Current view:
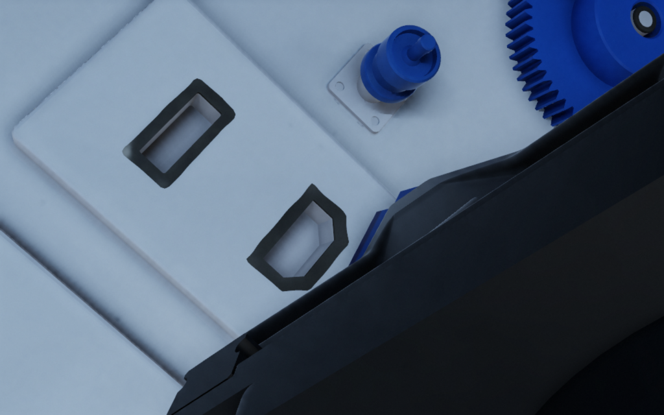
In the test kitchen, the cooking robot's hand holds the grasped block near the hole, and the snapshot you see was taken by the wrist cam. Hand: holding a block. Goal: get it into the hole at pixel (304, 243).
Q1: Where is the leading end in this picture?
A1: [374, 250]
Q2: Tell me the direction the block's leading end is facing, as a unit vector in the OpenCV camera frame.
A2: [-0.52, 0.16, 0.84]
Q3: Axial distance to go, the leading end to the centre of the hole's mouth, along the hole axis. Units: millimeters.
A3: 4.3 mm
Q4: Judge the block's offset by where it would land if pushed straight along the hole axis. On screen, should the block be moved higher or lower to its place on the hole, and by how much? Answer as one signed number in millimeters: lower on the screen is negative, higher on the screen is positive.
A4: +6.0 mm
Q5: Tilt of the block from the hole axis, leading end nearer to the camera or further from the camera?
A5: nearer
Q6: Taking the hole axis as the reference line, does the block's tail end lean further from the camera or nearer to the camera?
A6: further
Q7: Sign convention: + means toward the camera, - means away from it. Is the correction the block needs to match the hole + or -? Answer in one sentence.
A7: The correction is +.
